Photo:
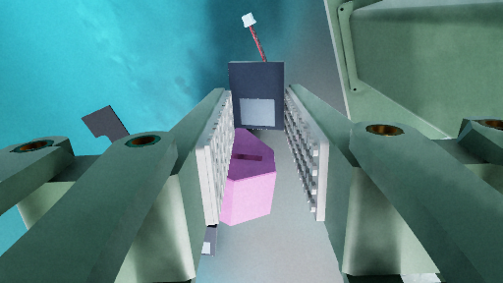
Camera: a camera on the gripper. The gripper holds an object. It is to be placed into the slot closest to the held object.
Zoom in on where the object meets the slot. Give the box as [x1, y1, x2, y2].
[120, 0, 390, 270]
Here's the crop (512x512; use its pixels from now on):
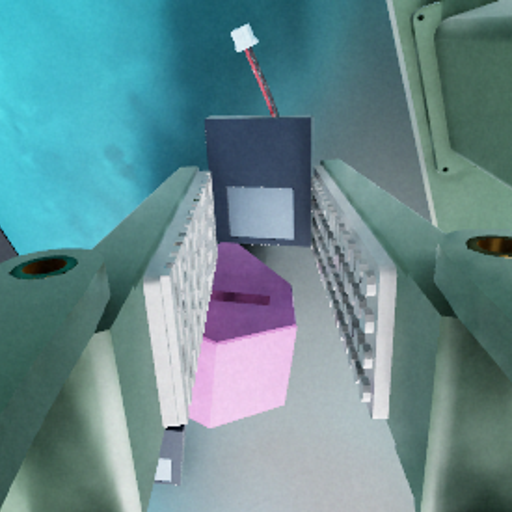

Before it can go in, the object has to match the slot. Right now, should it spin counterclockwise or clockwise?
counterclockwise

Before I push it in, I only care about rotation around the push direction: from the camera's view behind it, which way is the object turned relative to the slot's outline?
Clockwise

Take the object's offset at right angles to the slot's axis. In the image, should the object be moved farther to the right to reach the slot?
No

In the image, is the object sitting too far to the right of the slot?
Yes

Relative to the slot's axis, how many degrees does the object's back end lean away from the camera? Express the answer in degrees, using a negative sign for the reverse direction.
0

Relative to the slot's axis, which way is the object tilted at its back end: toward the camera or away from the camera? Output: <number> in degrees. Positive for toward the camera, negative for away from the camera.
0

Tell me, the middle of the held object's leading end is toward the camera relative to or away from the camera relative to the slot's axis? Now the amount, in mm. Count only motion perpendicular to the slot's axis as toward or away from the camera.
toward, 2 mm

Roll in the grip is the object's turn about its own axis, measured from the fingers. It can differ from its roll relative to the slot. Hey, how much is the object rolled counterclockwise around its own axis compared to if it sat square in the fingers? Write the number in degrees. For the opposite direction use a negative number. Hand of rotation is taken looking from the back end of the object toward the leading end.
-15

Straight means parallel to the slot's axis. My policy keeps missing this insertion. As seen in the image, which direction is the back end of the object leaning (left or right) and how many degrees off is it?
Left, 9 degrees

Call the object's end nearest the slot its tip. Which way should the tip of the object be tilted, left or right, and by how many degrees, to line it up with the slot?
Left, 9 degrees

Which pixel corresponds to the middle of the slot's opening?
[222, 296]

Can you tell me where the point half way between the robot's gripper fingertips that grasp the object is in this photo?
[261, 213]

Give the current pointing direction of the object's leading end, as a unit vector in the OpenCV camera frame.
[0.05, 0.90, 0.43]

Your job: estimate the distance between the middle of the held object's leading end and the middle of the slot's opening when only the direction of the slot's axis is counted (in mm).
18 mm

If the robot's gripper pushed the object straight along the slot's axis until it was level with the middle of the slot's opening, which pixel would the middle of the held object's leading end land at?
[256, 303]

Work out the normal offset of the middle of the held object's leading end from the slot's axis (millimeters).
9 mm
